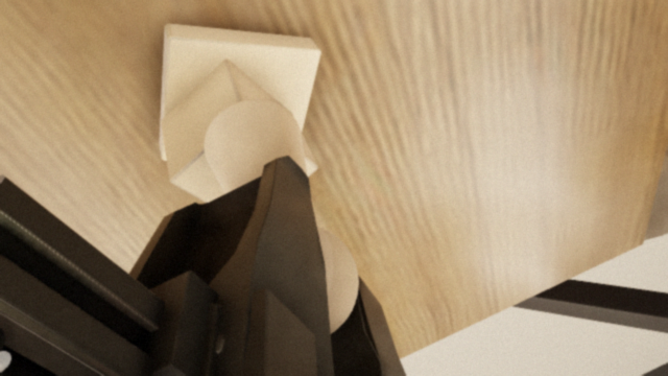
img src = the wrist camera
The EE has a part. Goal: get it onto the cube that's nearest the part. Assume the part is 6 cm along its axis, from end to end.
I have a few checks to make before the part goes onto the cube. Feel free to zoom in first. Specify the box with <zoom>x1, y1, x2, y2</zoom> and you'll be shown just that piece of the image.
<zoom>70, 0, 420, 350</zoom>
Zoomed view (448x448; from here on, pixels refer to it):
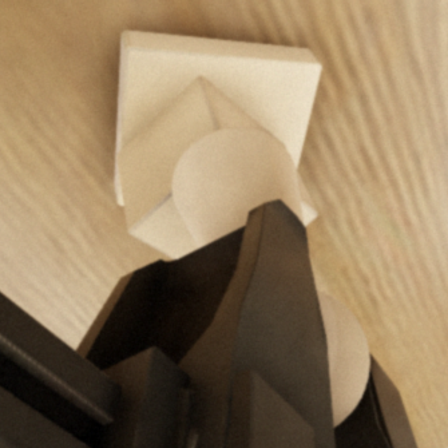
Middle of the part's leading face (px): [235, 183]
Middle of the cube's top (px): [227, 224]
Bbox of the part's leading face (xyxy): [172, 126, 295, 235]
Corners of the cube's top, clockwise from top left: [125, 234], [225, 141], [320, 216], [230, 293]
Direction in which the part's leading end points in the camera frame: [-0.28, -0.55, 0.78]
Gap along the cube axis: 6.6 mm
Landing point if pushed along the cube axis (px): [228, 164]
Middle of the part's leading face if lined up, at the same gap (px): [233, 244]

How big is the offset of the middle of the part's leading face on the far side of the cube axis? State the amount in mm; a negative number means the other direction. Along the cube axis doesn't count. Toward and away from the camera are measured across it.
-15.3

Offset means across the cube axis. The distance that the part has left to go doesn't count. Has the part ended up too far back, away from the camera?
No

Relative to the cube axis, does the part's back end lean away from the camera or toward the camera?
Toward

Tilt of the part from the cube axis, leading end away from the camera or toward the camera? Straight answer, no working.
Away
